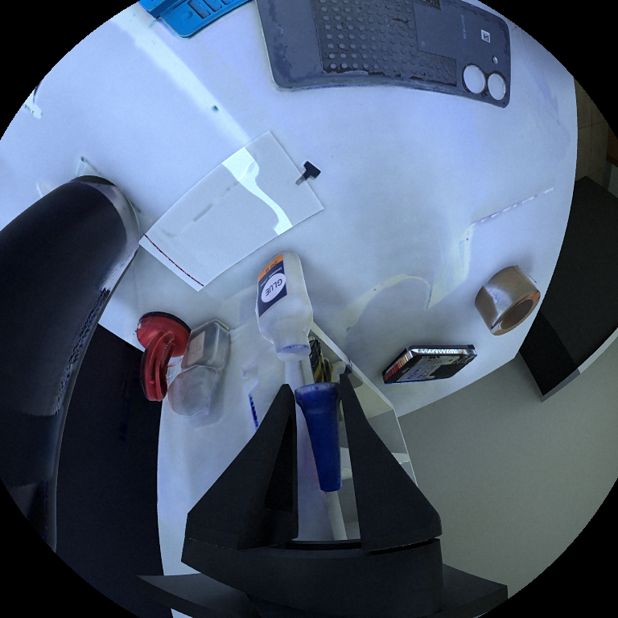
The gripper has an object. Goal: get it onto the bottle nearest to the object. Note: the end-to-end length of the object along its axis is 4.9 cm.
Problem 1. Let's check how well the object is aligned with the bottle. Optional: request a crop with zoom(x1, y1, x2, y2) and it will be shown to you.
zoom(220, 330, 430, 540)
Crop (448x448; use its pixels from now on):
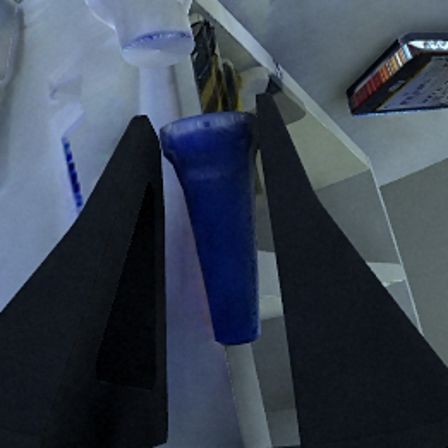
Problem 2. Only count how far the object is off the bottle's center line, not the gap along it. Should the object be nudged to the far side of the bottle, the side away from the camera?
No
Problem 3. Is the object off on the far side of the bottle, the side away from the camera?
Yes
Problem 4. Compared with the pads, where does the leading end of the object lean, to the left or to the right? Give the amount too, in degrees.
4° left
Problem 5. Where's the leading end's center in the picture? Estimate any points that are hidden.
(208, 125)
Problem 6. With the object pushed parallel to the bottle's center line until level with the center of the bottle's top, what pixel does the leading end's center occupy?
(194, 51)
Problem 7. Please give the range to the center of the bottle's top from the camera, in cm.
12.6 cm
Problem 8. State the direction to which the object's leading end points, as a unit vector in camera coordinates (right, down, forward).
[-0.13, -0.83, 0.55]
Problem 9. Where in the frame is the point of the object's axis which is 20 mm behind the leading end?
(221, 211)
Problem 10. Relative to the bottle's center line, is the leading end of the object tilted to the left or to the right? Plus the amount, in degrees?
2° right
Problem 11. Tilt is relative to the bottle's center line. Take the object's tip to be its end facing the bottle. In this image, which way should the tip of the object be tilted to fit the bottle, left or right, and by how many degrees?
Left, 2 degrees
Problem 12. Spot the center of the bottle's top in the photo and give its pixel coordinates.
(158, 50)
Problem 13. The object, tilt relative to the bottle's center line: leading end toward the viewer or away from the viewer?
toward
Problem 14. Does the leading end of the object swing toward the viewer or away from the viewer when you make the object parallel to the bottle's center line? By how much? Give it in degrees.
9° away
